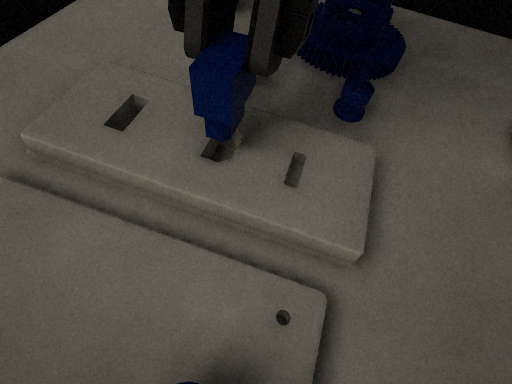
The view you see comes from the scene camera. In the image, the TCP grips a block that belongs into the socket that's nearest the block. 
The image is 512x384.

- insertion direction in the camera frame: [-0.14, 0.60, 0.79]
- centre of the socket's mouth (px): (223, 142)
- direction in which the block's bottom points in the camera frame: [-0.06, 0.58, 0.82]
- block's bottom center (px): (226, 123)

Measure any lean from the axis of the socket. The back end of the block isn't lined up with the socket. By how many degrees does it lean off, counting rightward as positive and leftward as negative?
-4°

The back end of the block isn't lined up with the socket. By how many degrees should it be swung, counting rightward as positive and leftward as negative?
+4°
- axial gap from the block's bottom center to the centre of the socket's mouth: 9 mm
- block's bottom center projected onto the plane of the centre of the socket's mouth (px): (225, 141)
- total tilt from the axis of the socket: 5 degrees
